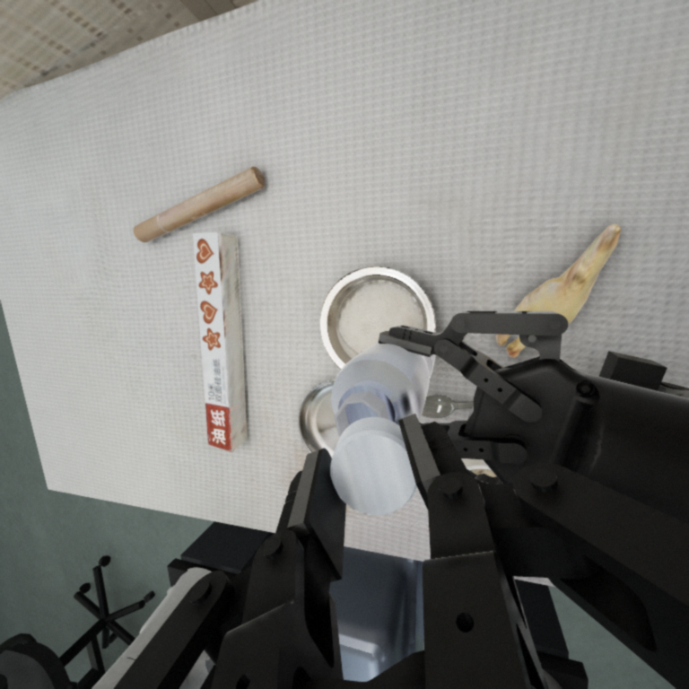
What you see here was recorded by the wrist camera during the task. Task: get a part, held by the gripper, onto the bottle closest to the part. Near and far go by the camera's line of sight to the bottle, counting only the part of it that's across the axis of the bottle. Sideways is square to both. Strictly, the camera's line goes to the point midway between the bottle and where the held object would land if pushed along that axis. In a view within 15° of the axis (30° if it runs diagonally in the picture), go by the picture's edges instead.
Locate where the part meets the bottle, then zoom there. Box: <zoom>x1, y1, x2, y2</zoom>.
<zoom>310, 350, 530, 570</zoom>
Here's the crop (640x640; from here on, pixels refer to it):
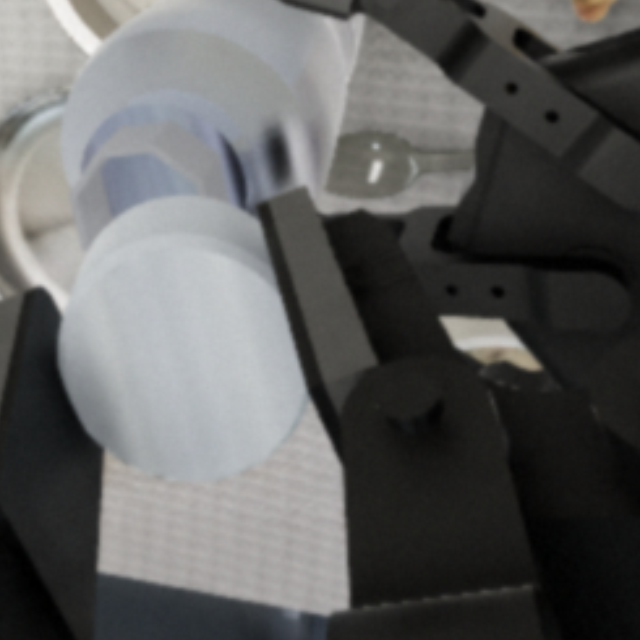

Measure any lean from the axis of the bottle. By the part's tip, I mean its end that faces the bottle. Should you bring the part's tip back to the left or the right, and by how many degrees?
The right, 7.3°

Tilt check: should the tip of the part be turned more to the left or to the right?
right

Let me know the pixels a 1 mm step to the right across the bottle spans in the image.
6.0

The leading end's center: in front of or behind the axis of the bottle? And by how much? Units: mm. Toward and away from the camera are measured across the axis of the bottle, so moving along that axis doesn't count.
6.6 mm in front

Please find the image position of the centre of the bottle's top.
[140, 216]

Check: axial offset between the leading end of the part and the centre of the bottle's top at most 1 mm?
no

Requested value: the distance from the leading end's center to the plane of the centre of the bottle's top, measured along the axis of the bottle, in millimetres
26.3

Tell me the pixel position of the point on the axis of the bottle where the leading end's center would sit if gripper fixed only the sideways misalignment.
[89, 291]

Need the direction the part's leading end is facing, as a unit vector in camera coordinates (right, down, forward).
[0.13, -0.08, 0.99]

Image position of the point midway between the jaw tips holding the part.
[179, 332]

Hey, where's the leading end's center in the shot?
[188, 306]

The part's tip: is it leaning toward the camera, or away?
away

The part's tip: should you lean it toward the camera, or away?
toward

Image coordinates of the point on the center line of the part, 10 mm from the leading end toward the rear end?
[185, 339]

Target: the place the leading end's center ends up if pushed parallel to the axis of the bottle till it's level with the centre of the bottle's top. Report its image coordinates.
[225, 226]
